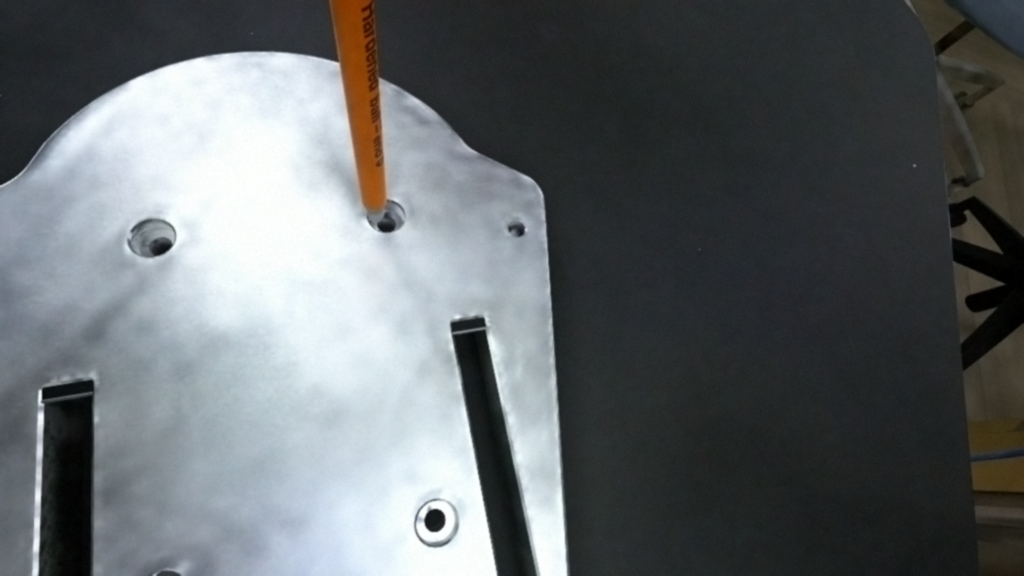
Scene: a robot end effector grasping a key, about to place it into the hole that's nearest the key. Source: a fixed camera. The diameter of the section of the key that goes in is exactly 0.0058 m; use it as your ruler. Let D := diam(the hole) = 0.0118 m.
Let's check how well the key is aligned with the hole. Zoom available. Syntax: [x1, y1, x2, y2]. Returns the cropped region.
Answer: [330, 170, 430, 270]
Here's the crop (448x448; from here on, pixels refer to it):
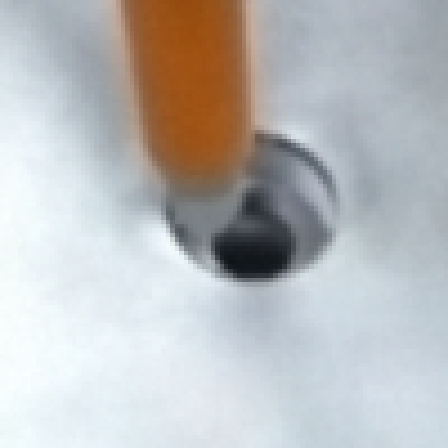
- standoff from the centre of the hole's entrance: 5.4 mm
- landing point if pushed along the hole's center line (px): (208, 244)
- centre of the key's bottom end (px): (206, 211)

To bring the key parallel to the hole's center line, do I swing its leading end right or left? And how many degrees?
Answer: left, 2°

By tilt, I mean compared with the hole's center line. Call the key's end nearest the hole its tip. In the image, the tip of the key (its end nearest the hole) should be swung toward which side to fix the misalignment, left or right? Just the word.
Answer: left
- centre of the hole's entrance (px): (252, 206)
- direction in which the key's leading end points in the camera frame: [-0.19, 0.35, 0.92]

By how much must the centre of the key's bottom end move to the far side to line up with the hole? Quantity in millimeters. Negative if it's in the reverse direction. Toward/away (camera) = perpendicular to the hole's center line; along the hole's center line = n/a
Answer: 3.2
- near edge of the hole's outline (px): (254, 276)
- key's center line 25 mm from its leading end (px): (186, 27)
